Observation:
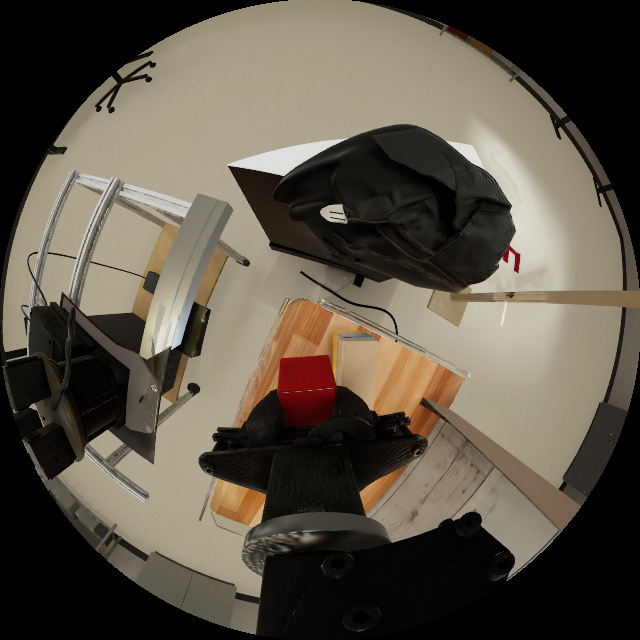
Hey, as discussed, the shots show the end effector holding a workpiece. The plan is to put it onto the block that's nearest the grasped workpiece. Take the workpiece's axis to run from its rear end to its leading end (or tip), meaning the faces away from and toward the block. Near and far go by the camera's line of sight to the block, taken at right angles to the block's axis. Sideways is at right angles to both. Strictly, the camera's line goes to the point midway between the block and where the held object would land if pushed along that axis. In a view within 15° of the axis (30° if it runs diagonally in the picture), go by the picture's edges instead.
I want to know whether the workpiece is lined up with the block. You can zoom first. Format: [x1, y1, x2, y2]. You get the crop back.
[190, 290, 400, 500]
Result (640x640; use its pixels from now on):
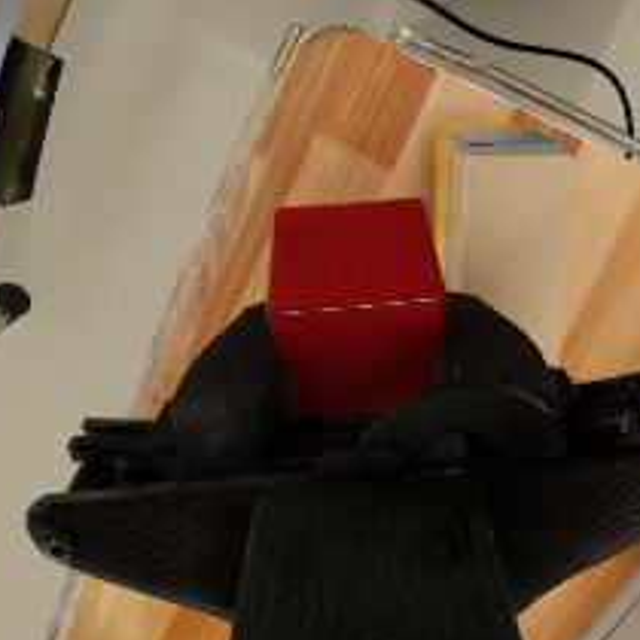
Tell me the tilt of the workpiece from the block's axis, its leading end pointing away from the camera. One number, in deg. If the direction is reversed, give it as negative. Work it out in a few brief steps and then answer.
Leading end at [361, 307]
20 mm back along its center line: [365, 375]
If it were straight, that would be at [363, 345]
The difference has a component of 32.7 px away from the camera
At about 4.45 px/mm, that's 32.7 / 4.45 = 7.3 mm
Its rear end leans asin(7.3 / 20) = 21° that way, so its leading end points toward the camera
Answer: -21
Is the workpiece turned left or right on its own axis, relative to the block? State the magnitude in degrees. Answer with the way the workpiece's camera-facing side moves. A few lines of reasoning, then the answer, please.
Across its leading end, its midline runs from [295, 312] to [427, 300]
Matched to the block, that would run from [294, 307] to [427, 305]
So it's rolled about 5° left
Answer: Left, 5°
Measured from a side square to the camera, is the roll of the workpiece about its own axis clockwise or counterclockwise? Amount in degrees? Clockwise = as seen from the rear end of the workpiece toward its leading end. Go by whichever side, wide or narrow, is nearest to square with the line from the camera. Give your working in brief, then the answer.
Across its leading end, its midline runs from [295, 312] to [427, 300]
Square to the camera, that would run from [294, 310] to [427, 302]
So it's rolled about 2° counterclockwise
Answer: Counterclockwise, 2°
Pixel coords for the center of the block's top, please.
[515, 268]
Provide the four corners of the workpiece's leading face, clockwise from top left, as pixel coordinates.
[273, 204], [423, 191], [430, 383], [313, 393]
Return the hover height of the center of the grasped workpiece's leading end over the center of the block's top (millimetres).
21.1 mm
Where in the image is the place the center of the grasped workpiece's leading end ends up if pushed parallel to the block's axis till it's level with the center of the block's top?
[360, 276]
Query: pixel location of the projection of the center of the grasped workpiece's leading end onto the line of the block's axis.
[536, 297]
